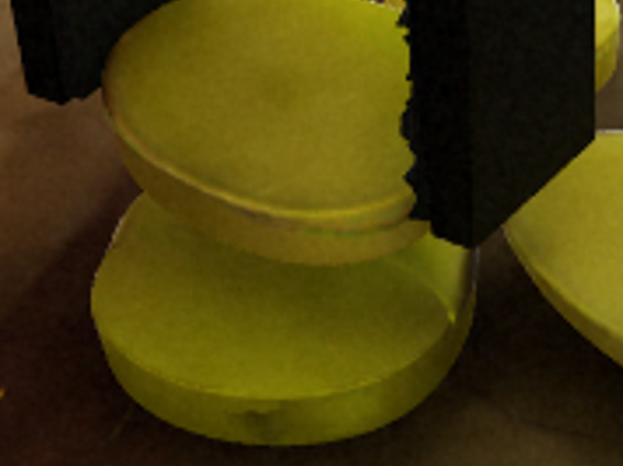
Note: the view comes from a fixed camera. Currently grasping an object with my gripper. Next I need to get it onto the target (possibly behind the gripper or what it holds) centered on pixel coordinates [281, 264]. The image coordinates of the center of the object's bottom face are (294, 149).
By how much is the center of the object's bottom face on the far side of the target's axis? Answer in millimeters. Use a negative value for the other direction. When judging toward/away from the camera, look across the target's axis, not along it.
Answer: 3.9
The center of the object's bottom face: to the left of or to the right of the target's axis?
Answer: right
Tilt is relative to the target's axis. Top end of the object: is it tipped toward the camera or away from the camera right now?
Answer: toward
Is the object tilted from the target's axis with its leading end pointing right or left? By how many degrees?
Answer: 2° right
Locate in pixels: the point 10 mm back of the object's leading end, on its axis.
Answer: (284, 91)
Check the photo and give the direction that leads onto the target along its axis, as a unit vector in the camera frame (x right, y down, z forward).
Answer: [0.14, 0.73, 0.67]
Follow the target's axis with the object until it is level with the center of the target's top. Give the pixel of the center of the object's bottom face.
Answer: (304, 244)
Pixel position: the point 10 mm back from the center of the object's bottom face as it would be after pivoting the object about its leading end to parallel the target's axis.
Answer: (287, 88)
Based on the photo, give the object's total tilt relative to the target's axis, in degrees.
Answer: 4
